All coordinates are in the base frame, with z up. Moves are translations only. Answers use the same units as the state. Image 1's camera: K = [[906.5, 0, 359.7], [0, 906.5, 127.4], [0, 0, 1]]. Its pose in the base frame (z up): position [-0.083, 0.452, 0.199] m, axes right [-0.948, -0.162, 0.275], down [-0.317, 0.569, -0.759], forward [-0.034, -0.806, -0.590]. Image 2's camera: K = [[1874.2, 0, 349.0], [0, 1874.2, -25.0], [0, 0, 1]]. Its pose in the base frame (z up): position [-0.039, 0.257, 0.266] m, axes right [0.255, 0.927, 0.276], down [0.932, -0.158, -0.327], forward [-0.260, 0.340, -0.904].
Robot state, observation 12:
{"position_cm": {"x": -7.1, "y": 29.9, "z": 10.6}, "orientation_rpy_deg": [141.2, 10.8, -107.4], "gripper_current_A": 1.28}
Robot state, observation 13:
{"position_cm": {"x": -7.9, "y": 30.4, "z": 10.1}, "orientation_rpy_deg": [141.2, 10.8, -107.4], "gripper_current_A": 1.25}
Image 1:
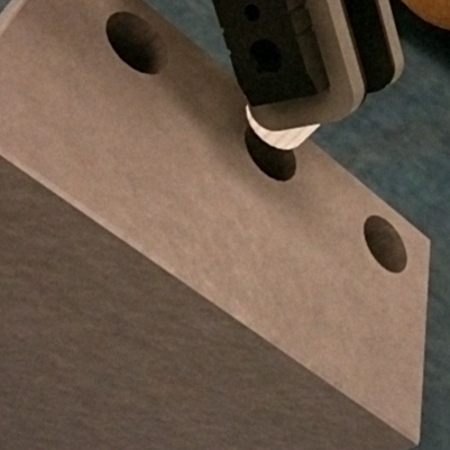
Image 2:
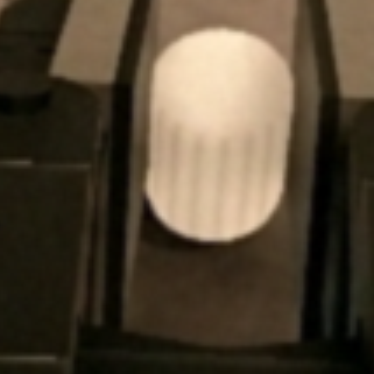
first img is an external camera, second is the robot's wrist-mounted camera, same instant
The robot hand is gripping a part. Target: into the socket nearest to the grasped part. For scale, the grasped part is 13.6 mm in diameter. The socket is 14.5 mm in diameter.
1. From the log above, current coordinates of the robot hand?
{"x": -7.9, "y": 30.4, "z": 10.1}
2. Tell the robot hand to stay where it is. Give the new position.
{"x": -7.9, "y": 30.4, "z": 10.1}
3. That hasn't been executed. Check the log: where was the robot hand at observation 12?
{"x": -7.1, "y": 29.9, "z": 10.6}
